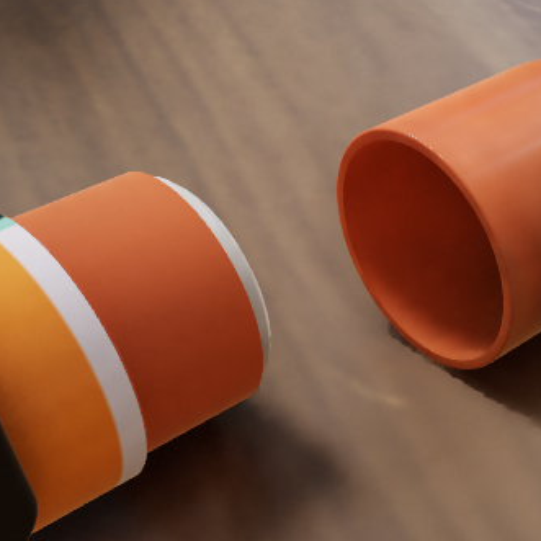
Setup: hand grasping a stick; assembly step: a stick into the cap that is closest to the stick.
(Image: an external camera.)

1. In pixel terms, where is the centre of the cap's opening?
(419, 254)
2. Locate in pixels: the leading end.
(205, 280)
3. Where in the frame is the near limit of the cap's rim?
(483, 226)
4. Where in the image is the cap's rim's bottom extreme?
(473, 359)
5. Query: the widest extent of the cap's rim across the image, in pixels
240 px
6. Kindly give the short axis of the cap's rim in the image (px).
127 px
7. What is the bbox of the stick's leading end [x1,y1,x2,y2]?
[136, 173, 276, 380]
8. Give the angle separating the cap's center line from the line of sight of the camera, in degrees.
57 deg
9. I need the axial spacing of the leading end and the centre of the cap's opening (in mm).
19 mm
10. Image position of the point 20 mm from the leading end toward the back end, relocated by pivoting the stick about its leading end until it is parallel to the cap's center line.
(24, 366)
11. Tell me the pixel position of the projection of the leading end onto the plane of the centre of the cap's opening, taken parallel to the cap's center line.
(347, 212)
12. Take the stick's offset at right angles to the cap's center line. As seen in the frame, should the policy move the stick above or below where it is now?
Below
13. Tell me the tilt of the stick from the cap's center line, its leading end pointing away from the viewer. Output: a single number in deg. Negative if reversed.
1
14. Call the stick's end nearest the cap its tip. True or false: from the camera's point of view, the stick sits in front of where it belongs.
False
